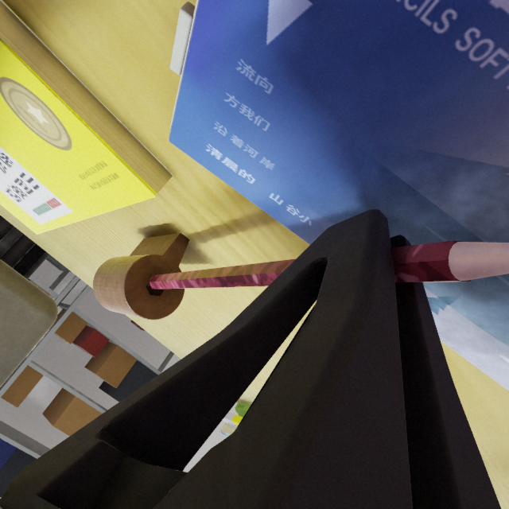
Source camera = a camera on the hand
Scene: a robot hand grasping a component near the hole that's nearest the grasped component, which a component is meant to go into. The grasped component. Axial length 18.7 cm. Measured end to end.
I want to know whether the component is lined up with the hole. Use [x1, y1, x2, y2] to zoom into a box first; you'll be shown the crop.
[100, 230, 200, 330]
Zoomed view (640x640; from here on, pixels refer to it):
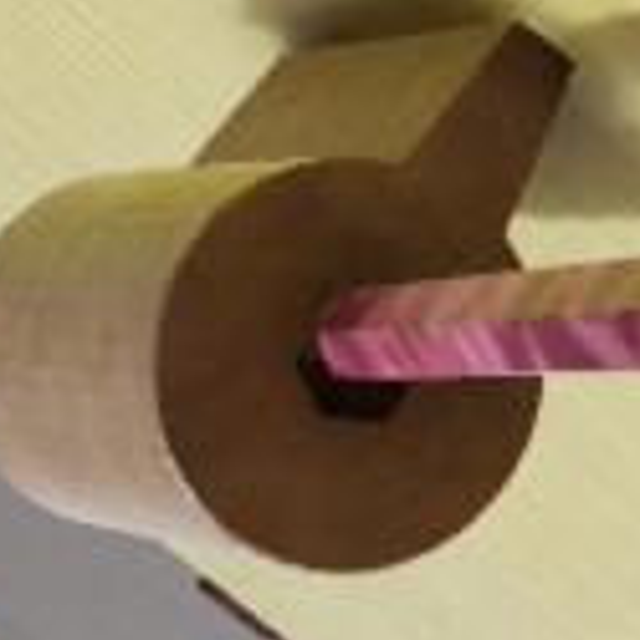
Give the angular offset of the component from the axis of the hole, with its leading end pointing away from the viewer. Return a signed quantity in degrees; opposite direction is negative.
7
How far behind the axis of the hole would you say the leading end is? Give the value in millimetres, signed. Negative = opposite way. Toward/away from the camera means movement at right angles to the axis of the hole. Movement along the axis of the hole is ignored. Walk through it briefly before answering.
Leading end at (361, 334), hole at (357, 365)
Gap along the axis ≈ 3.1 mm
Pushed straight in, it lands at (345, 334)
Its miss has a component of 15.0 px toward the viewer
Scale that way ≈ 12.84 px/mm
Offset = 15.0 / 12.84 = 1.2 mm
Answer: -1.2
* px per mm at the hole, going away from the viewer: 12.8
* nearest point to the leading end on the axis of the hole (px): (374, 366)
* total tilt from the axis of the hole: 7°
